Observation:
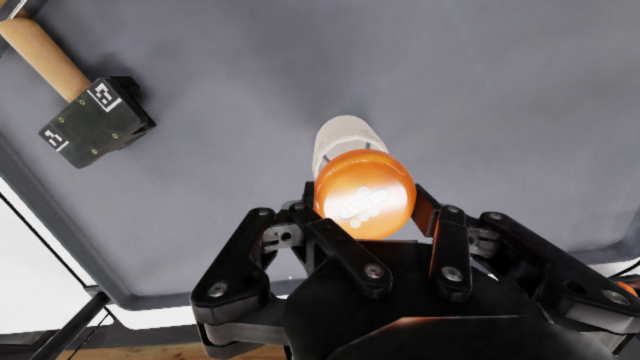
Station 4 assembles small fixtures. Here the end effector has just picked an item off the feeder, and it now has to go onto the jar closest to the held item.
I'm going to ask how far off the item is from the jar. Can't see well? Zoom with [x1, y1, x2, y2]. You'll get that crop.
[240, 90, 430, 280]
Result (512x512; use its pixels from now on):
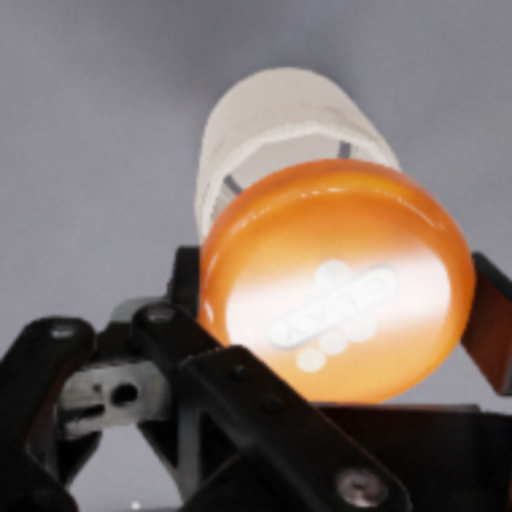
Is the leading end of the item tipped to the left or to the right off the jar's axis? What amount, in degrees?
0 degrees
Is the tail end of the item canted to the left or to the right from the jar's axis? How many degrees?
0 degrees
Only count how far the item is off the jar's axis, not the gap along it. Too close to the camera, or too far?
Too far.
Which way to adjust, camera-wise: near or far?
Near.
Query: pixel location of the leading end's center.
(326, 282)
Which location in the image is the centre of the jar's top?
(305, 228)
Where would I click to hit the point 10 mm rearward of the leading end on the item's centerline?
(332, 301)
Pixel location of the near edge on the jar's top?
(277, 132)
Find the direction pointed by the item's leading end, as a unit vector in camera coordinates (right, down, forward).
[0.00, -0.45, 0.89]
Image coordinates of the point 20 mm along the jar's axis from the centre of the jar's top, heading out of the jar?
(313, 258)
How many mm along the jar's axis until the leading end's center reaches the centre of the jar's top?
26.7 mm
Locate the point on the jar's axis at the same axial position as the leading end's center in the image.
(317, 269)
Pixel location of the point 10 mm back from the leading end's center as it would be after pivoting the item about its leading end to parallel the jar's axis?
(332, 301)
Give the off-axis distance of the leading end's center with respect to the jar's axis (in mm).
5.0 mm
